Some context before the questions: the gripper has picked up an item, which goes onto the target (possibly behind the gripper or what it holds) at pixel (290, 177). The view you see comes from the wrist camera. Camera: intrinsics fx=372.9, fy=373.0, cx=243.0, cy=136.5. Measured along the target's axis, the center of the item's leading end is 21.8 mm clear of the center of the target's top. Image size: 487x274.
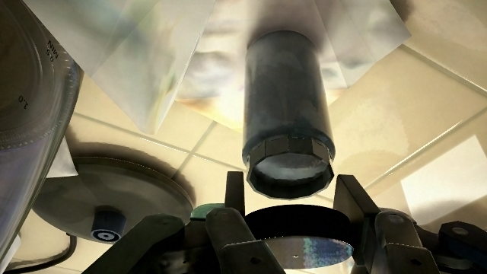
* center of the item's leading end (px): (293, 225)
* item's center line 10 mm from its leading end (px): (295, 250)
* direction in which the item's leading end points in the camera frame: [0.02, -0.84, 0.54]
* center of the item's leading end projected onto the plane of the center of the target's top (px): (290, 180)
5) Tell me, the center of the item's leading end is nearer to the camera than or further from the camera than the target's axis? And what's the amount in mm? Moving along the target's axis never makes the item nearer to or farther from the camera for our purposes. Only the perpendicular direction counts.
further, 1.9 mm
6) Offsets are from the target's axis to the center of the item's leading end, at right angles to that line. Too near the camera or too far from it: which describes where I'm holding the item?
Too far from it.
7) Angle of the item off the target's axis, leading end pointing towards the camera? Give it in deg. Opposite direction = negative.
8
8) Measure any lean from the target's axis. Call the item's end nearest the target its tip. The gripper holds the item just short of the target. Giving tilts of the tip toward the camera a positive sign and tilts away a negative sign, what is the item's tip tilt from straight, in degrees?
+8°
